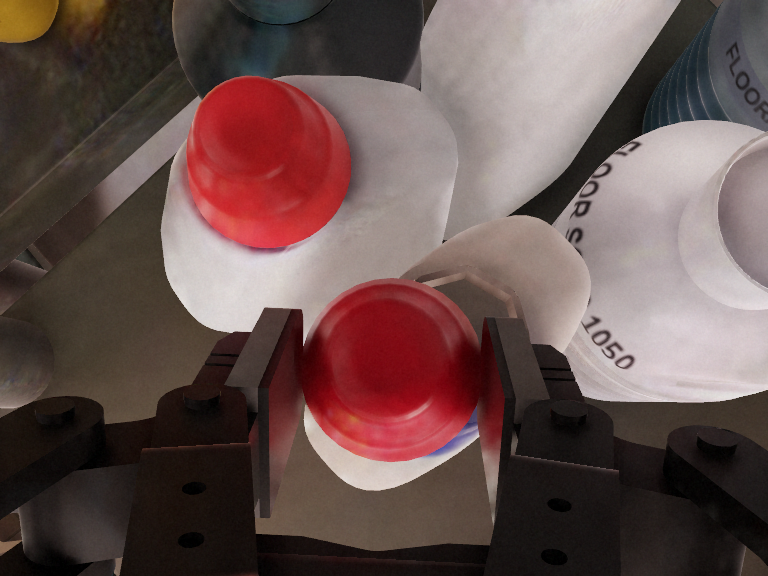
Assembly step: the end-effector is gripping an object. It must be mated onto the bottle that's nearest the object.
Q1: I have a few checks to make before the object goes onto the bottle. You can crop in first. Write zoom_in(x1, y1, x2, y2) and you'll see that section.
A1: zoom_in(210, 136, 650, 576)
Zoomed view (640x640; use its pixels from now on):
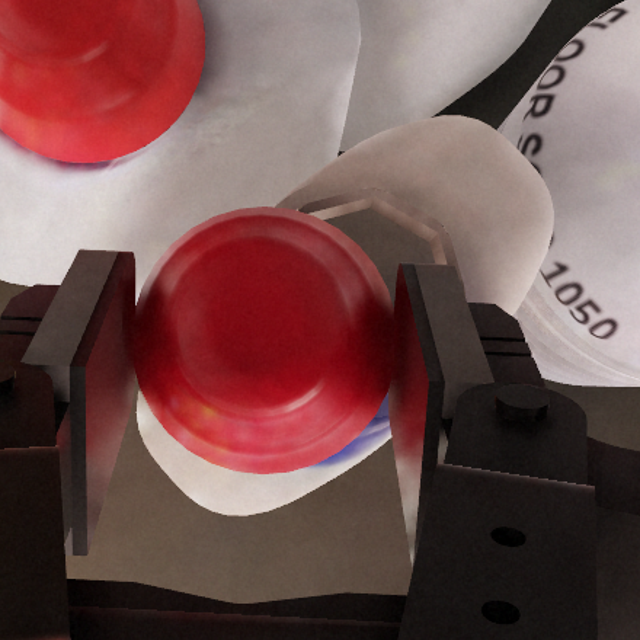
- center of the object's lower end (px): (264, 338)
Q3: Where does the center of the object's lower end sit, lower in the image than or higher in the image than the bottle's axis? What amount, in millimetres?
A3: lower, 6.6 mm
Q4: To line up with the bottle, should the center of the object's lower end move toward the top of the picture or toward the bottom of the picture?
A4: up
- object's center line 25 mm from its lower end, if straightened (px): (258, 331)
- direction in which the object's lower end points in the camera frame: [0.04, 0.14, 0.99]
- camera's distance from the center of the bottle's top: 17.1 cm
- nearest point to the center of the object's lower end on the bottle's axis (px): (363, 289)
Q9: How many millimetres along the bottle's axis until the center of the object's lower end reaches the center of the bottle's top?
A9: Can't tell exactly when looking along the axis: probably 0 to 7 mm. A look from the side would settle it.
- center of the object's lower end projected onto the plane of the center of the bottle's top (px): (264, 339)
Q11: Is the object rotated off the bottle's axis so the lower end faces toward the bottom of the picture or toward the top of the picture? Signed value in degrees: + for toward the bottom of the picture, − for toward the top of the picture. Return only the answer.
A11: 1
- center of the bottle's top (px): (361, 290)
